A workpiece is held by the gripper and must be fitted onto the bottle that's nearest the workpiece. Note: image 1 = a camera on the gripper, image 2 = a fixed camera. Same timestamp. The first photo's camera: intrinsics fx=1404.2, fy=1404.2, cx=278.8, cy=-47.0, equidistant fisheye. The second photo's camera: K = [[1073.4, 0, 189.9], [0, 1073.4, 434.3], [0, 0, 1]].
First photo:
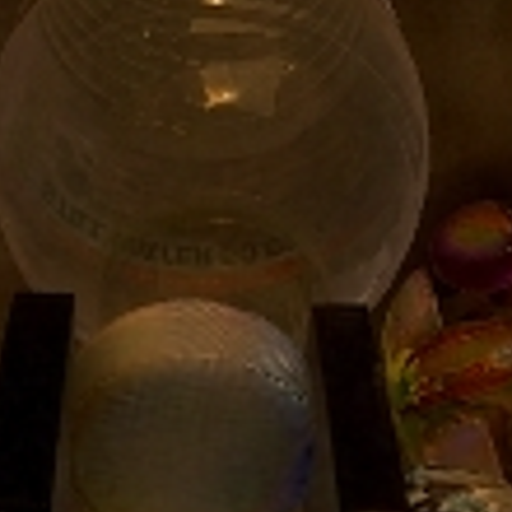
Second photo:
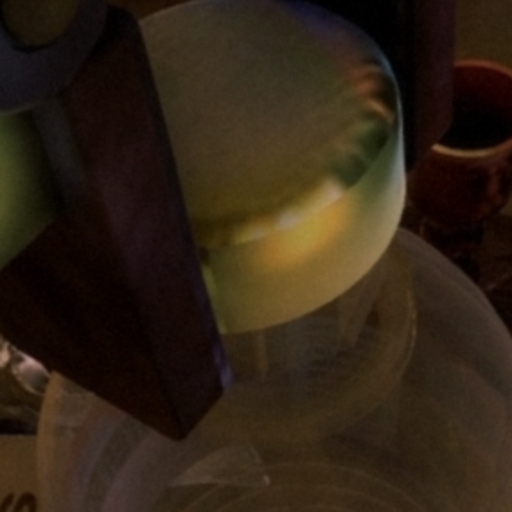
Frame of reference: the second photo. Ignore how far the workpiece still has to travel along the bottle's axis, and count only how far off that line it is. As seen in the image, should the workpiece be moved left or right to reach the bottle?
Right

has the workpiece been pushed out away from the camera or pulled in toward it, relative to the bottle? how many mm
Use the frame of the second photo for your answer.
pulled in toward the camera, 2.5 mm

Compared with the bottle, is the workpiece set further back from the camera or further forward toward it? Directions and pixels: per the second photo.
Further forward

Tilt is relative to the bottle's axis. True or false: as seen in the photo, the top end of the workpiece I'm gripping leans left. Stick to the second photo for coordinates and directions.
True

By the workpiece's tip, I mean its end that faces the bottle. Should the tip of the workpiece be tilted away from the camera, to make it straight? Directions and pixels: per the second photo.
Yes

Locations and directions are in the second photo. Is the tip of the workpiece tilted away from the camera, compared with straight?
No
